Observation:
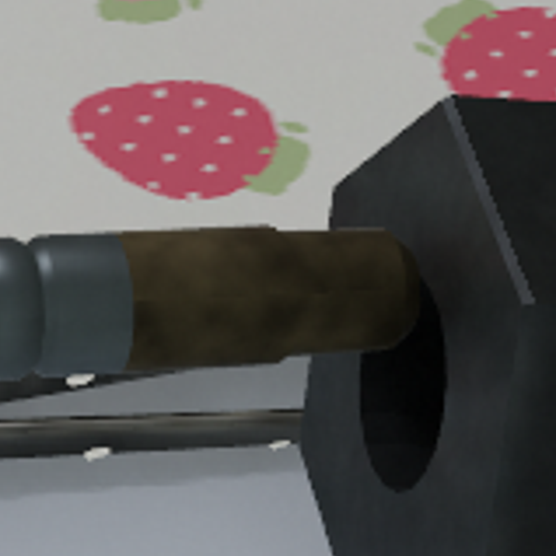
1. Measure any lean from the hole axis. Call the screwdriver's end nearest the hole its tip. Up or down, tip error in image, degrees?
Up 5°
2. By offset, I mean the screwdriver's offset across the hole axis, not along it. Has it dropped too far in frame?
No
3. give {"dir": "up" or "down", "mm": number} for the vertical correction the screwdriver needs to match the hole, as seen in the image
{"dir": "down", "mm": 6}
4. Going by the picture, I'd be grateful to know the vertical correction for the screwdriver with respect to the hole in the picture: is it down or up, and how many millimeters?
Down, 6 mm
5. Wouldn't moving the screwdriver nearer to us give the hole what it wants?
No
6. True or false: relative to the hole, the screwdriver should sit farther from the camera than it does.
True
